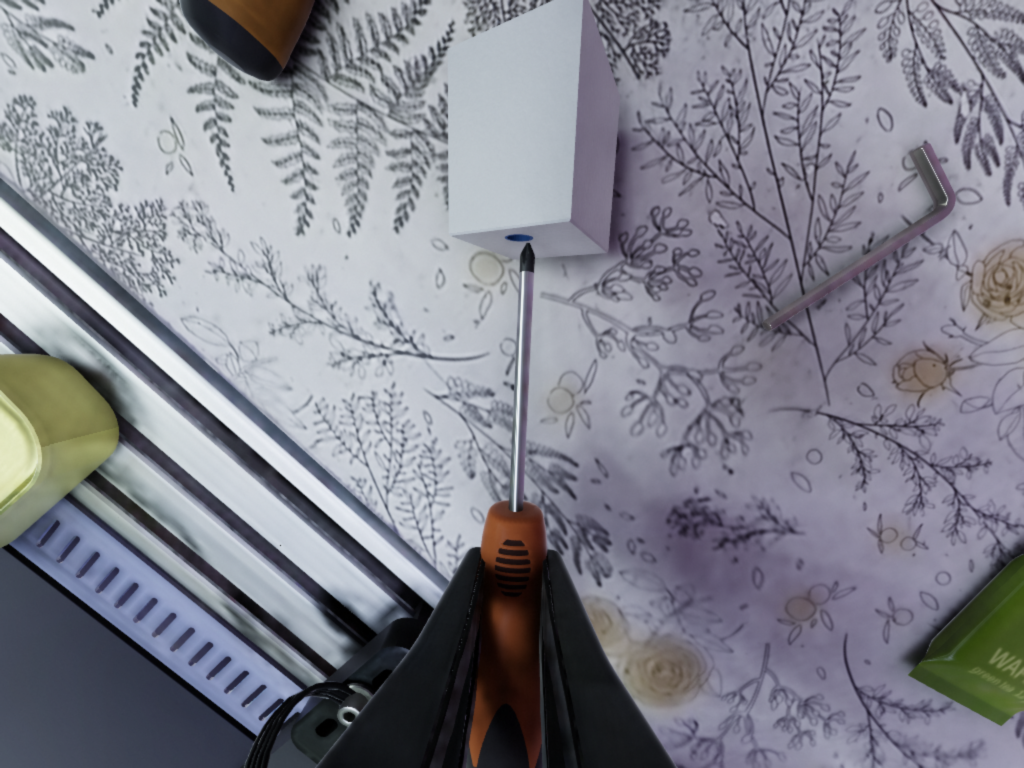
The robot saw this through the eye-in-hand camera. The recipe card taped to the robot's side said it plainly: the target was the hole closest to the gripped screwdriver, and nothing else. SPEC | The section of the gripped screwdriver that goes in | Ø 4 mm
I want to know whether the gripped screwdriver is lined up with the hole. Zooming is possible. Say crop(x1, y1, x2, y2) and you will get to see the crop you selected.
crop(420, 180, 580, 340)
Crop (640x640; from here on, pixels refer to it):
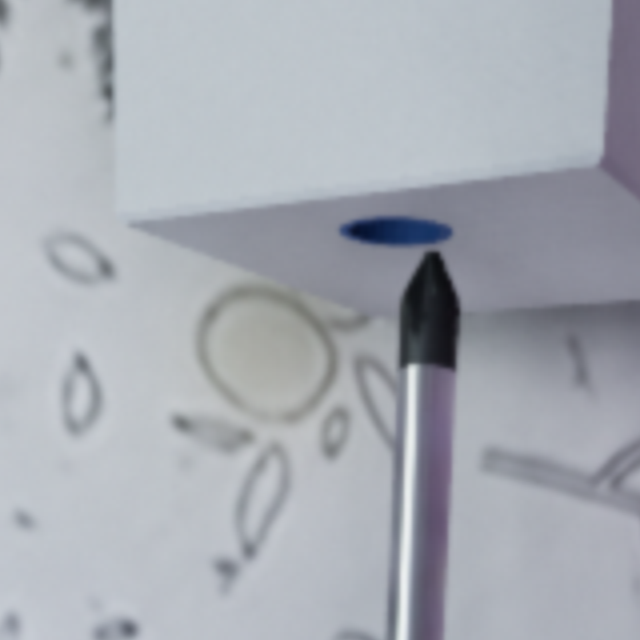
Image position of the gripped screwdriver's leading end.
(432, 253)
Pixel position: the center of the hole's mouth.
(395, 232)
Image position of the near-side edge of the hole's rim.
(395, 219)
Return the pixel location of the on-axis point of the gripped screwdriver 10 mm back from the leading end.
(425, 407)
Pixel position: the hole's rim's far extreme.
(396, 243)
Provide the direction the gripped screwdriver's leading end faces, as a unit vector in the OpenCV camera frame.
[0.05, -1.00, -0.06]
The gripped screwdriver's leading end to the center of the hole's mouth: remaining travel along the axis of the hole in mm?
2.3 mm
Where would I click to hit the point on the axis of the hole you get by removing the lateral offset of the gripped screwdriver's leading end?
(394, 267)
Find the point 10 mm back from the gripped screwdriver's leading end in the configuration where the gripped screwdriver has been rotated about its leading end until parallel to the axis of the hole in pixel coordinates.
(427, 411)
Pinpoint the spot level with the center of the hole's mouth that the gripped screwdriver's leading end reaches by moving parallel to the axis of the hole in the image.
(433, 216)
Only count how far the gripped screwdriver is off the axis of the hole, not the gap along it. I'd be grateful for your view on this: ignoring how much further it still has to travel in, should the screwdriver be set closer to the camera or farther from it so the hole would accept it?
farther
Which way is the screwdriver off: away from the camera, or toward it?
toward
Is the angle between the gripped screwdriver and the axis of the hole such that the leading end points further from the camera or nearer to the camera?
further
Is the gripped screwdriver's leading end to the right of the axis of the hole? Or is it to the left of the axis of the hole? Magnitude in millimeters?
2.5 mm right
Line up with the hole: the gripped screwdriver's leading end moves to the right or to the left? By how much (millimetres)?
2.5 mm left
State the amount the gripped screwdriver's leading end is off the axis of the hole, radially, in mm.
4.9
